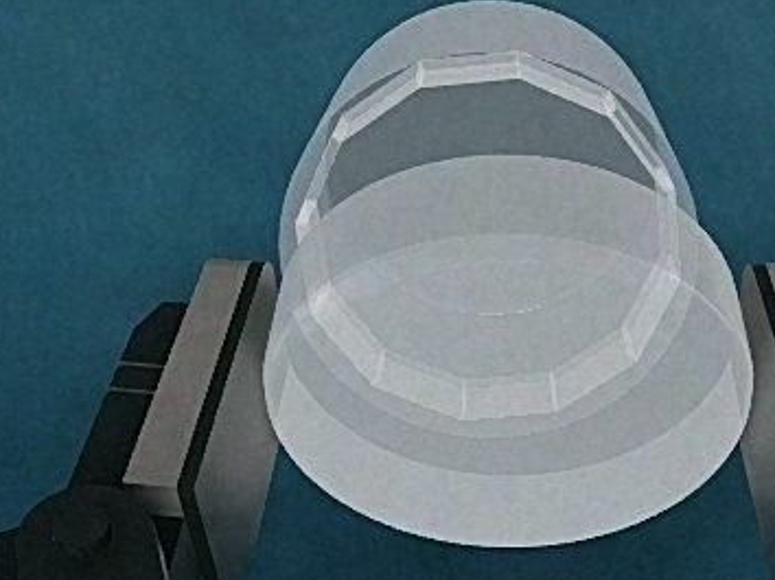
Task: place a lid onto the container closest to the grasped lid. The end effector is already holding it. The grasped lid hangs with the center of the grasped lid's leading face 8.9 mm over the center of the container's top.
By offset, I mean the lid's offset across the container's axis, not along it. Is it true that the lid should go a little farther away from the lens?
No

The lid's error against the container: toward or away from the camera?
Away

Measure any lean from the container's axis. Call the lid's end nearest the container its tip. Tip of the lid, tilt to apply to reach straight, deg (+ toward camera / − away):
-19°

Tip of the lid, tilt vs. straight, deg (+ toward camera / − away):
19°
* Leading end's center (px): (508, 338)
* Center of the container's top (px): (487, 254)
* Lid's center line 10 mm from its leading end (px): (508, 402)
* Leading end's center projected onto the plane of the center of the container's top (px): (507, 305)
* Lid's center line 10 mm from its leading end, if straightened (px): (509, 379)
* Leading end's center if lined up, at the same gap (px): (487, 284)
